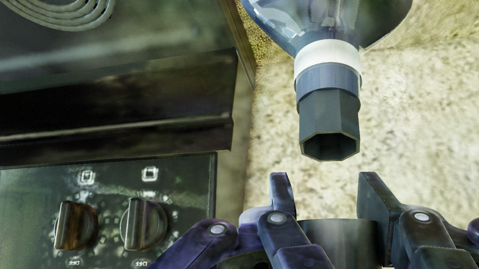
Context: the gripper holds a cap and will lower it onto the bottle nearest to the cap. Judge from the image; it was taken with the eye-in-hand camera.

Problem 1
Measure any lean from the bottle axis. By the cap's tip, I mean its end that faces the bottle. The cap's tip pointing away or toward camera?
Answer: toward
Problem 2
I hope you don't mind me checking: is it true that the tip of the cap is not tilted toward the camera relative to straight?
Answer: No
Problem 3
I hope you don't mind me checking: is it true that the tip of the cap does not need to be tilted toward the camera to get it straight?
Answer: Yes
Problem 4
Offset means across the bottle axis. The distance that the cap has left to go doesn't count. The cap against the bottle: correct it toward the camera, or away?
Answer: away
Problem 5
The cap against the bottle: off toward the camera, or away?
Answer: toward the camera
